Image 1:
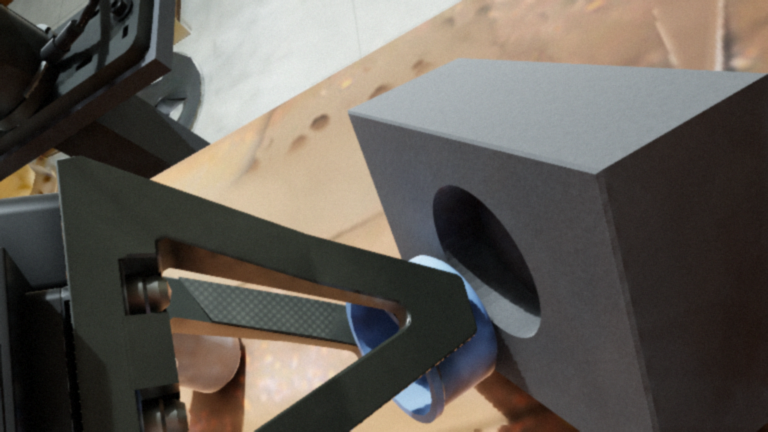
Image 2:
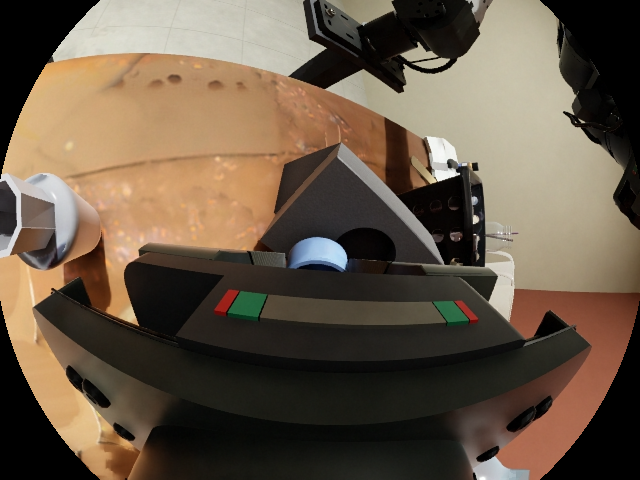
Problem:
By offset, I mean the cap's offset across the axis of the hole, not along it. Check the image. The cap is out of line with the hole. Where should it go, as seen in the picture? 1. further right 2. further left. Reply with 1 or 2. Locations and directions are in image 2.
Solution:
1
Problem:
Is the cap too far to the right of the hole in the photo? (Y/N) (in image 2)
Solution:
N
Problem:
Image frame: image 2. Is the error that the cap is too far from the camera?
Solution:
Yes
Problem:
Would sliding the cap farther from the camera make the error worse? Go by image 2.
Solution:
Yes
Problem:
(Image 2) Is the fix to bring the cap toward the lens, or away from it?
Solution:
Toward the lens, 3.8 mm.
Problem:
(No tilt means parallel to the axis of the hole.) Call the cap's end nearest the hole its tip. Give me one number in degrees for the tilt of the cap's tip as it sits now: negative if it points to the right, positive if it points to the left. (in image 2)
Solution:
+7°
